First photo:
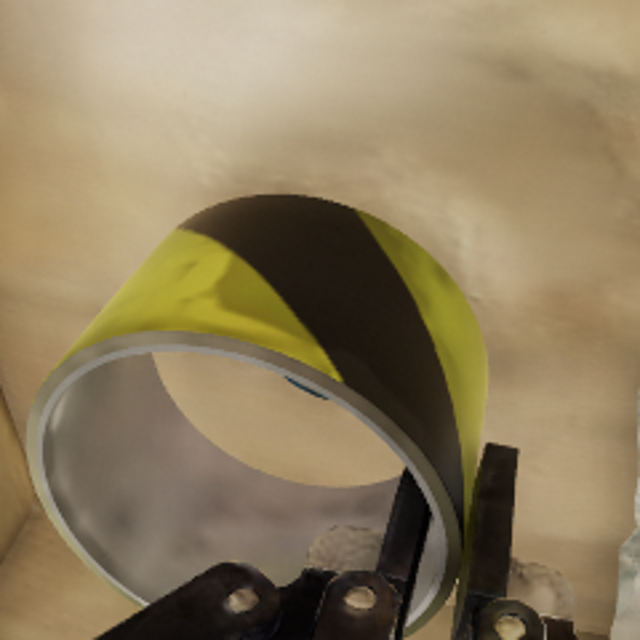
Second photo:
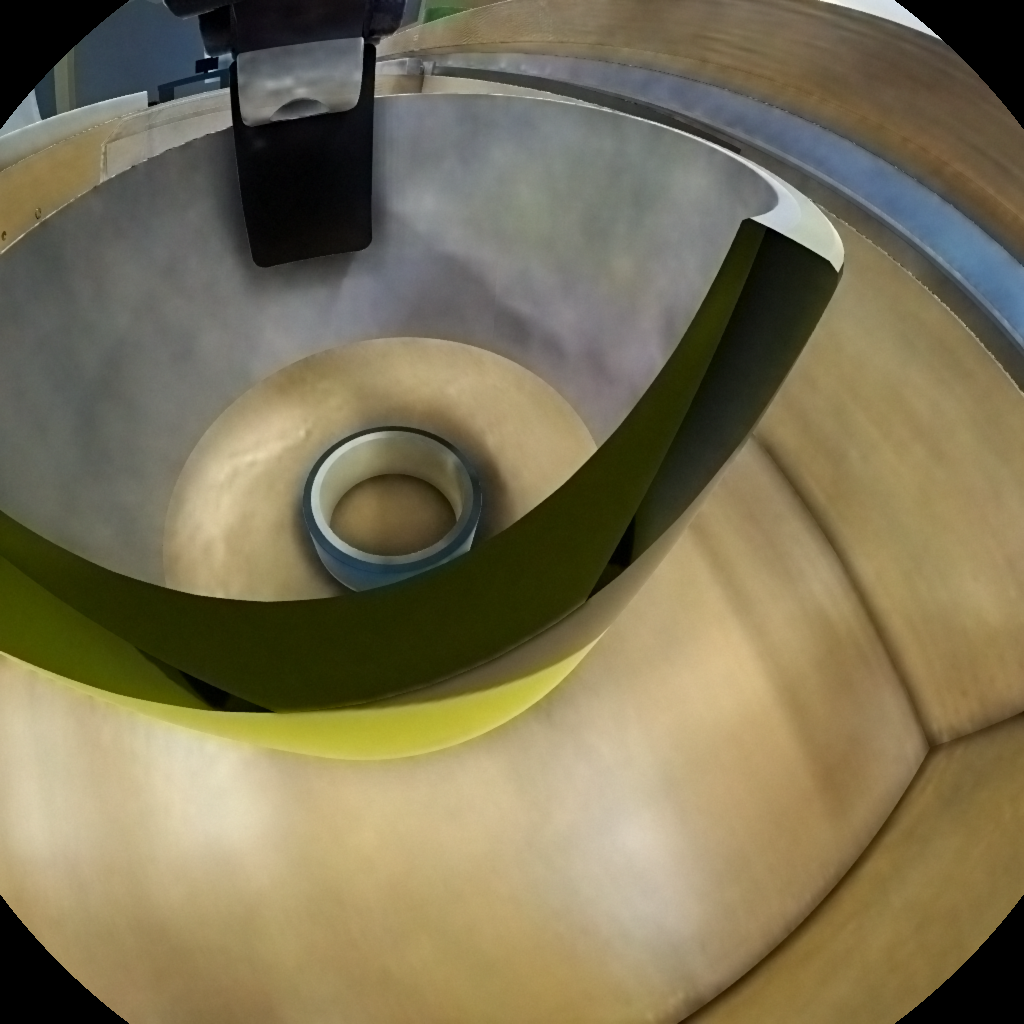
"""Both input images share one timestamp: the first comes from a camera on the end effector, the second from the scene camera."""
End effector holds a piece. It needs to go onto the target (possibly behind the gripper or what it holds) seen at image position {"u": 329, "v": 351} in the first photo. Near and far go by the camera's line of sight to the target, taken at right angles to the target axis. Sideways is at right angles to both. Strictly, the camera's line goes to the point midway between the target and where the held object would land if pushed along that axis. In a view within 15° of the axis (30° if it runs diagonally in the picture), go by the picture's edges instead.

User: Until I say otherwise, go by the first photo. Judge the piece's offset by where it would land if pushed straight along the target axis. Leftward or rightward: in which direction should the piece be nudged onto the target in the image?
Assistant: Rightward

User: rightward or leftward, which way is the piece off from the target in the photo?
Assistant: leftward

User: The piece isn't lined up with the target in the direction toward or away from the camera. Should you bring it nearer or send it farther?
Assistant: Farther

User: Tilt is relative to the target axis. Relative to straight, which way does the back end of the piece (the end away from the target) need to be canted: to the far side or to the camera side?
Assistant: Far side

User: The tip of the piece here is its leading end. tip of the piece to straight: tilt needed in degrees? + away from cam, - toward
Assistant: -7°
